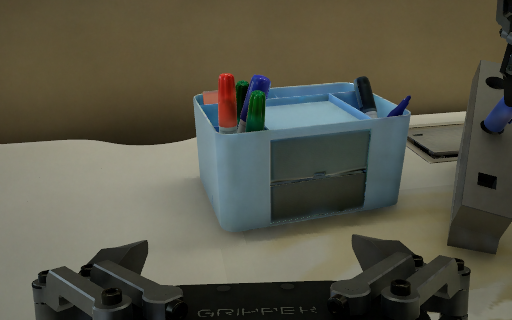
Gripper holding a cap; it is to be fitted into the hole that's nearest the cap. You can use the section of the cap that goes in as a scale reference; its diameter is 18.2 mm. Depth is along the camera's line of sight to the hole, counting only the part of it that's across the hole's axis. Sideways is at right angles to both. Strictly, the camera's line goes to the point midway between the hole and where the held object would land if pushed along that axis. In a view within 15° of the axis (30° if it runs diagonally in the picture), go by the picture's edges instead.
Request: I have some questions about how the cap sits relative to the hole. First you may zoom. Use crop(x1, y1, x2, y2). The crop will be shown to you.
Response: crop(412, 60, 512, 160)
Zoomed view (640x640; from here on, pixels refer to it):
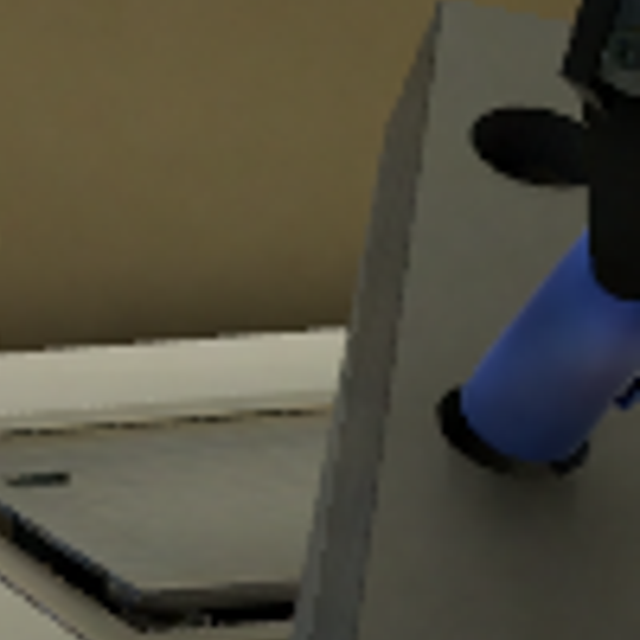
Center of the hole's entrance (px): (513, 428)
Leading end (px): (520, 415)
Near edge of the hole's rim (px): (491, 471)
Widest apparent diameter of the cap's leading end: 131 px
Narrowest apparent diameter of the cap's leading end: 87 px
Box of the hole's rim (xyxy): [437, 379, 590, 479]
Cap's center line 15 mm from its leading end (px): (571, 352)
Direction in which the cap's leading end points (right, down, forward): [-0.05, 0.54, 0.84]
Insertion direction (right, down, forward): [0.03, 0.66, 0.75]
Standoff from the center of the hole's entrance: 6 mm
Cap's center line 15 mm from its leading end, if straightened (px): (558, 341)
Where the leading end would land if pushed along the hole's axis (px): (505, 446)

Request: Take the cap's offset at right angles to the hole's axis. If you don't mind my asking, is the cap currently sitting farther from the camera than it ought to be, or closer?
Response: closer

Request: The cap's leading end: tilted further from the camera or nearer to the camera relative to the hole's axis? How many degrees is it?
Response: 5° further

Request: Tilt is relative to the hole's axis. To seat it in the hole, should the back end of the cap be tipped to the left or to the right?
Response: left
